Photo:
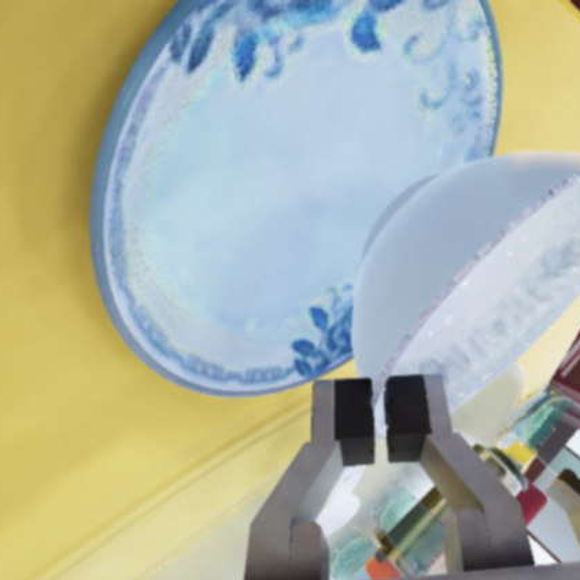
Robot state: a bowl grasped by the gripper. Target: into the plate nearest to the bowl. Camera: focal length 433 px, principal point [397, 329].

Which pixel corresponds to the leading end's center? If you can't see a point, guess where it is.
[415, 235]

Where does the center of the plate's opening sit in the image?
[356, 223]

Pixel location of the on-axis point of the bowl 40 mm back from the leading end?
[493, 307]

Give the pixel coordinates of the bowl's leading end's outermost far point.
[439, 253]

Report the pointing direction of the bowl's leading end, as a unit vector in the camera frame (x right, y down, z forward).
[-0.62, -0.68, 0.39]

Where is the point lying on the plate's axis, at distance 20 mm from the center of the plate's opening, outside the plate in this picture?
[394, 251]

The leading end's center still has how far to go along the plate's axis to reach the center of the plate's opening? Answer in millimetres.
17.2 mm

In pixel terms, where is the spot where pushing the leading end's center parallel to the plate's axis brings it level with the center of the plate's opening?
[383, 212]

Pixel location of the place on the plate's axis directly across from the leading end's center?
[388, 247]

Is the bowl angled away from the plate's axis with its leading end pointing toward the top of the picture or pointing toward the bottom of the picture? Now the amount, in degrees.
up, 7.2°

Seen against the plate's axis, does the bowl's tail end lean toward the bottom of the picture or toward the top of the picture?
down

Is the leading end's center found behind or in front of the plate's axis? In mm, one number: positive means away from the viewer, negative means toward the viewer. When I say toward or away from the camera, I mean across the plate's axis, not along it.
10.5

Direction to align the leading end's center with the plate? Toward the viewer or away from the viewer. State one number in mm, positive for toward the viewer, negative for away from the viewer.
10.5
